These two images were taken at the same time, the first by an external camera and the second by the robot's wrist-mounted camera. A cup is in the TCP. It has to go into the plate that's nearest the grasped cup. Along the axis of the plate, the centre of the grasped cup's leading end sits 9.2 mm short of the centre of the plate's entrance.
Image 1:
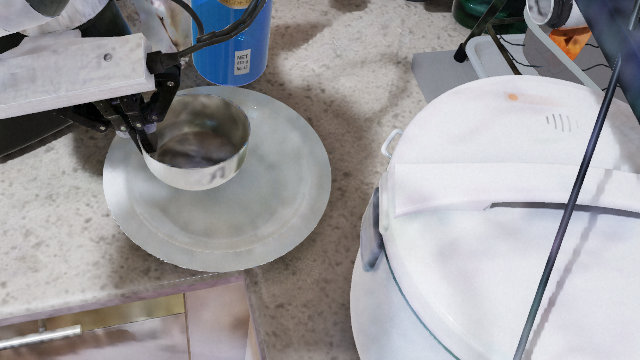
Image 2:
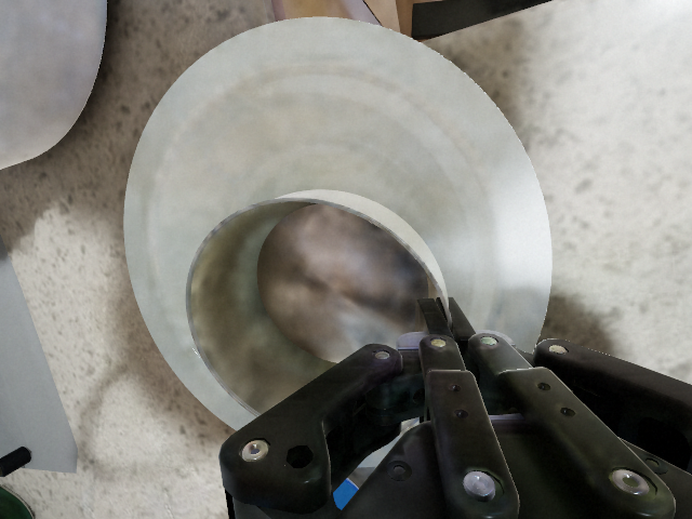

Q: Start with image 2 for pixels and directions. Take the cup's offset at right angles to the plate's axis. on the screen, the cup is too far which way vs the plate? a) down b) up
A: a

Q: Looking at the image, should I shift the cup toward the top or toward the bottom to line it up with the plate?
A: Shift it toward the top of the image.

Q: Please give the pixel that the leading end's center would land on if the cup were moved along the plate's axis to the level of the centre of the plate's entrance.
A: (344, 284)

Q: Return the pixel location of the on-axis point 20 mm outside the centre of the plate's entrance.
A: (284, 278)

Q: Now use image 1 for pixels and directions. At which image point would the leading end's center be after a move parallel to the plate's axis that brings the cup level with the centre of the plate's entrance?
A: (197, 164)

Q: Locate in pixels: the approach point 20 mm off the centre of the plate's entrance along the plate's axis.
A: (220, 158)

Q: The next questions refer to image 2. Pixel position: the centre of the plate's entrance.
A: (301, 268)

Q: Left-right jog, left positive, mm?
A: 23 mm

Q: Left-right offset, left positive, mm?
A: -23 mm

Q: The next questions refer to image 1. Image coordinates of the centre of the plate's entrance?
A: (220, 169)

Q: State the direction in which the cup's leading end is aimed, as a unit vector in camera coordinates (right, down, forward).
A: [-0.07, 0.68, 0.73]

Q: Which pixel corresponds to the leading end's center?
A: (197, 159)

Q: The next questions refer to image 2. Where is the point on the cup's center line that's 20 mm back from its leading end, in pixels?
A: (326, 308)

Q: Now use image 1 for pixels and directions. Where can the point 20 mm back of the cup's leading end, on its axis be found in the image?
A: (196, 145)

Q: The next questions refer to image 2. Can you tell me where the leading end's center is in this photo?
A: (338, 289)

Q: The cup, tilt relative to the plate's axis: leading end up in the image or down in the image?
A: Up
